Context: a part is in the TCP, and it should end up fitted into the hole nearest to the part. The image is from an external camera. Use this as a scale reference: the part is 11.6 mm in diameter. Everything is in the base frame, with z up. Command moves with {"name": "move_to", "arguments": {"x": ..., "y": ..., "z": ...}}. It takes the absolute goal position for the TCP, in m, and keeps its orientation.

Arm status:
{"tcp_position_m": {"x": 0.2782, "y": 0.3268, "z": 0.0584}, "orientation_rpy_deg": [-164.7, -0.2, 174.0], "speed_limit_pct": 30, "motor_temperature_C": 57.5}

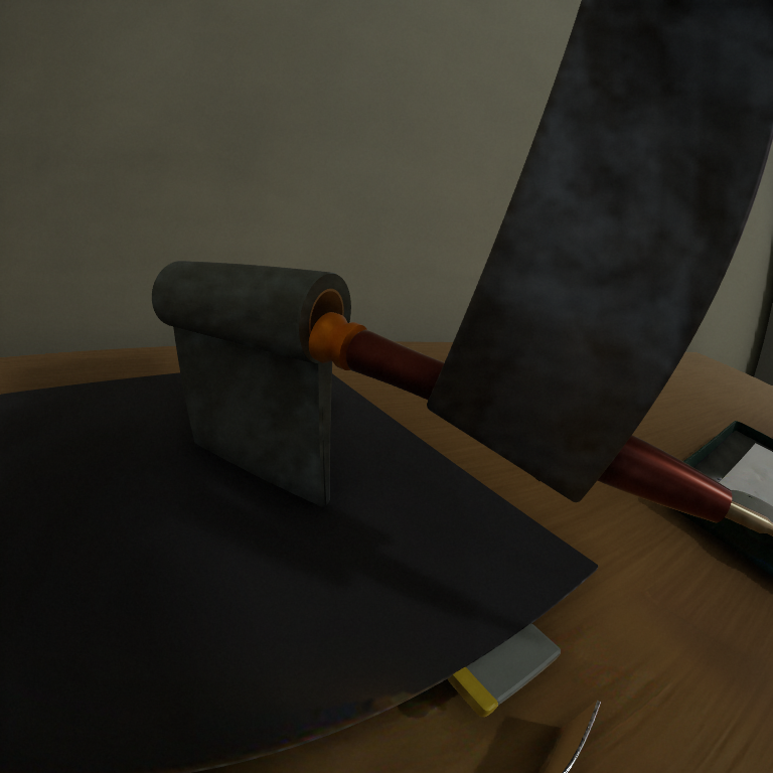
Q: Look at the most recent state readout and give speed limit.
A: 30%
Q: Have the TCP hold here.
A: {"name": "move_to", "arguments": {"x": 0.2782, "y": 0.3268, "z": 0.0584}}
